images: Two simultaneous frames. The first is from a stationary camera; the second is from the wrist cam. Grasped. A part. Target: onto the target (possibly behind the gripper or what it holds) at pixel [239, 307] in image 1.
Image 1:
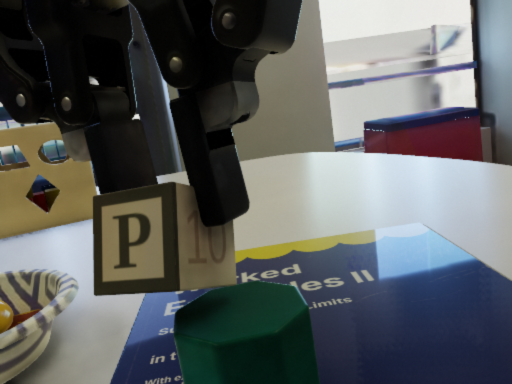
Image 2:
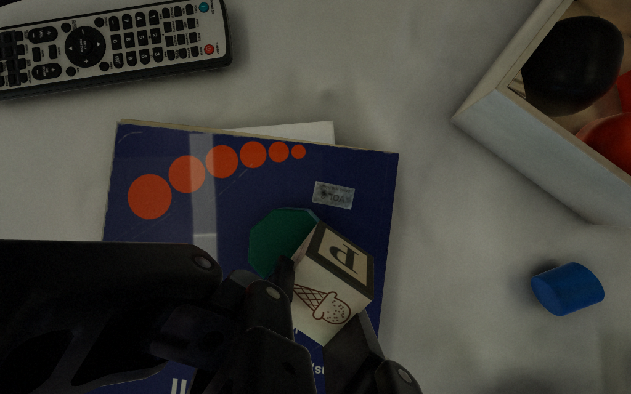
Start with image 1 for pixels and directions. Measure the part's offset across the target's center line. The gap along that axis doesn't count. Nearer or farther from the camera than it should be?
farther

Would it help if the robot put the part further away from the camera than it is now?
No

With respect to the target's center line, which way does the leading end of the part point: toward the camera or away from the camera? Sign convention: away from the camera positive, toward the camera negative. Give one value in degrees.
-21

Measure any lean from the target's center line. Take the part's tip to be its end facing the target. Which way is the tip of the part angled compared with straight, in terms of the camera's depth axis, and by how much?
Toward the camera, 21°

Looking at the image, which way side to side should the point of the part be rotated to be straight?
Right

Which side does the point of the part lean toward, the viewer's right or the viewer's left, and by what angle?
The viewer's left, 8°
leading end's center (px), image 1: x=168, y=290
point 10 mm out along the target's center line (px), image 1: x=233, y=275
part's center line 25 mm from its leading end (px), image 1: x=165, y=206
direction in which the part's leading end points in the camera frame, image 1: [0.07, 0.98, -0.17]
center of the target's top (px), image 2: x=287, y=248
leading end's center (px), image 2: x=327, y=262
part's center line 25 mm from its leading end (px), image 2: x=318, y=297
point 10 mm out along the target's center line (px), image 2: x=284, y=251
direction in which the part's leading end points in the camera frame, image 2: [0.18, -0.33, 0.93]
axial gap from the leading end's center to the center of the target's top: 7.8 mm
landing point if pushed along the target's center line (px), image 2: x=327, y=258
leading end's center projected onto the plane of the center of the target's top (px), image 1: x=173, y=314

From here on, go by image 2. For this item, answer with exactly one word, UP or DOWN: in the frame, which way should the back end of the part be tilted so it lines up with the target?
UP
